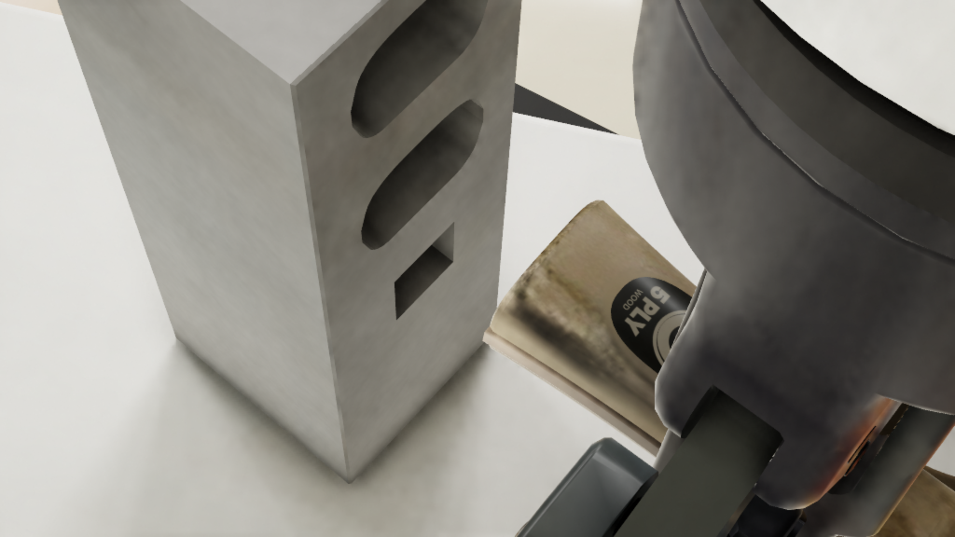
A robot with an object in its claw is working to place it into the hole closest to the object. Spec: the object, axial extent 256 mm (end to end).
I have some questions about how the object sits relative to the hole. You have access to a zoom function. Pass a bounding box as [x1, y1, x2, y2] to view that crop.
[300, 0, 750, 450]
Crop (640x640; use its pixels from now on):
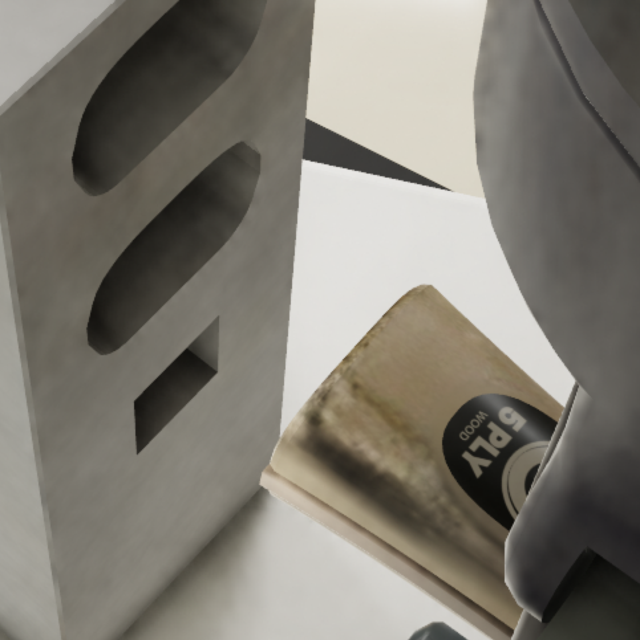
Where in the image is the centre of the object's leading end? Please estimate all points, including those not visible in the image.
[341, 380]
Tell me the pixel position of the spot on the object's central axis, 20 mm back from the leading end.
[463, 479]
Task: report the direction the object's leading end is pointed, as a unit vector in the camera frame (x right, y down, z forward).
[-0.76, -0.62, 0.21]
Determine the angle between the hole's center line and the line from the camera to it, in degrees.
71°
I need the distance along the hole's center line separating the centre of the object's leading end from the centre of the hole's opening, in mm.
29 mm
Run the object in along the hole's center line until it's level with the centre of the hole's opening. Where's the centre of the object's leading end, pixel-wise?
[171, 251]
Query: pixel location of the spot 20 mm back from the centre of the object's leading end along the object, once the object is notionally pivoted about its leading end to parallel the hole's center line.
[464, 474]
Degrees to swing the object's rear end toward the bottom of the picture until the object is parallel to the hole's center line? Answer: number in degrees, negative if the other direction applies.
-2
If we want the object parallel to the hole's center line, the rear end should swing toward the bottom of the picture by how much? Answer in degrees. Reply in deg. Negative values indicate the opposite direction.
-2
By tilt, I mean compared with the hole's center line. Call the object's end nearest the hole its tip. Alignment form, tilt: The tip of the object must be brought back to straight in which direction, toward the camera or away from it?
The tip must be brought back 4° away from the camera.
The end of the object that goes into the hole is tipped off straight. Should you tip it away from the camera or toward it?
away
